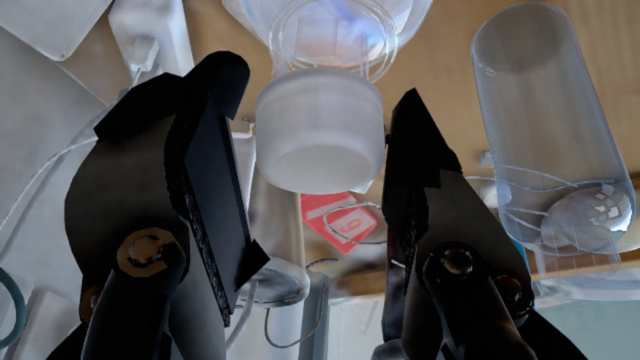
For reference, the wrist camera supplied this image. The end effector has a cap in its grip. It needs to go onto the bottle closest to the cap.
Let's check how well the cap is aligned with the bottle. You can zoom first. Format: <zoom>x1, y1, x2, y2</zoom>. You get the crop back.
<zoom>210, 10, 390, 190</zoom>
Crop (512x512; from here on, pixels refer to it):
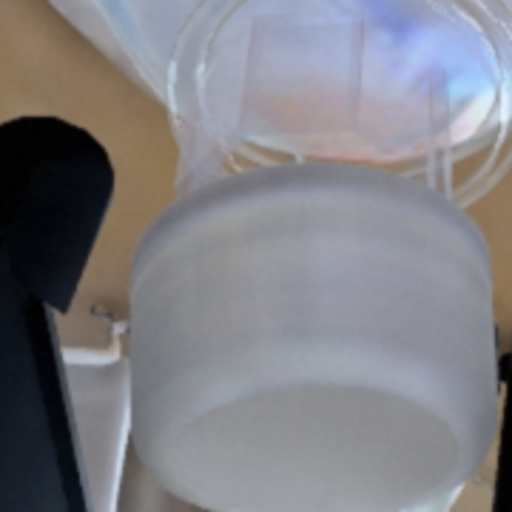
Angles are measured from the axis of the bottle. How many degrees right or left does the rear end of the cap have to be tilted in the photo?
5° left.
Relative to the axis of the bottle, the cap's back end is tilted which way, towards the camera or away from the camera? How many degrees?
away, 9°
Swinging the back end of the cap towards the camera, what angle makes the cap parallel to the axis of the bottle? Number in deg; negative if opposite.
9
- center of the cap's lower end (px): (310, 271)
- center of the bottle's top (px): (313, 223)
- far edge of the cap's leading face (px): (300, 362)
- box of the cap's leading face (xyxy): [130, 160, 490, 362]
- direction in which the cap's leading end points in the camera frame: [-0.02, -0.90, 0.44]
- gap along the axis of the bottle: 5.8 mm
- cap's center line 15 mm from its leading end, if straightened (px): (298, 412)
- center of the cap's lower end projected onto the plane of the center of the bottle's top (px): (314, 222)
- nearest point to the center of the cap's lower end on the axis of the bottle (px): (309, 272)
